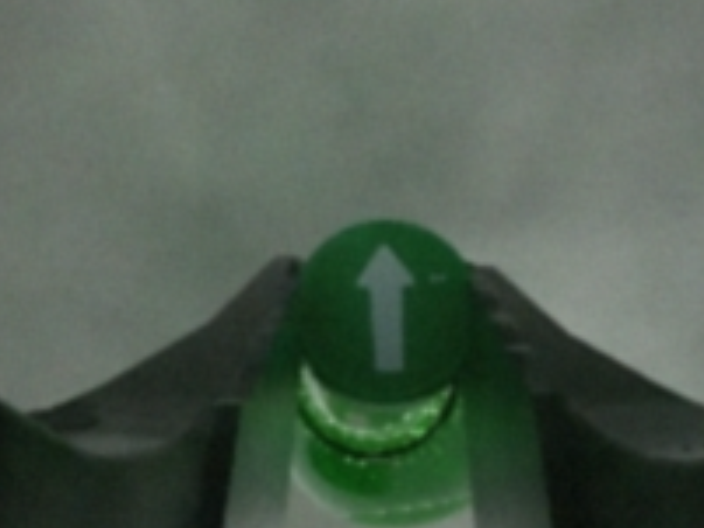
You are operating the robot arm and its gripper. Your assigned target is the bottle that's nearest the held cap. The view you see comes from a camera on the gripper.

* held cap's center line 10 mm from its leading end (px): [386, 312]
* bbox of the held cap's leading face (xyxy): [294, 237, 474, 412]
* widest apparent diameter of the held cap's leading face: 180 px
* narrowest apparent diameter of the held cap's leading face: 174 px
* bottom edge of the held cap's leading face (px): [384, 412]
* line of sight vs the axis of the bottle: 10°
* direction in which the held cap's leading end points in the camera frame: [-0.03, 0.38, 0.92]
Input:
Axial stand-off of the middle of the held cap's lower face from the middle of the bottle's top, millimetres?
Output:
Hard to tell when looking along the axis: roughly 0 to 9 mm. A side view would settle it.
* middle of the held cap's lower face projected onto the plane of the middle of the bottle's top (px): [385, 326]
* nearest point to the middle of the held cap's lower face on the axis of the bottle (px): [366, 363]
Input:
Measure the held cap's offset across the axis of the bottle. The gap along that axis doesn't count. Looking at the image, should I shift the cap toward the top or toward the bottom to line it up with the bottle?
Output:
Shift it toward the bottom of the image.
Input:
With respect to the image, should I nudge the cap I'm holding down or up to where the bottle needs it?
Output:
down
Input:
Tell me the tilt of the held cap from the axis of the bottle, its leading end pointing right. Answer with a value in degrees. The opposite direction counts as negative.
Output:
-6
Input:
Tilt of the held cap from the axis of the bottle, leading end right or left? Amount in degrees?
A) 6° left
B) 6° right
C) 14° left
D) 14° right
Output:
A
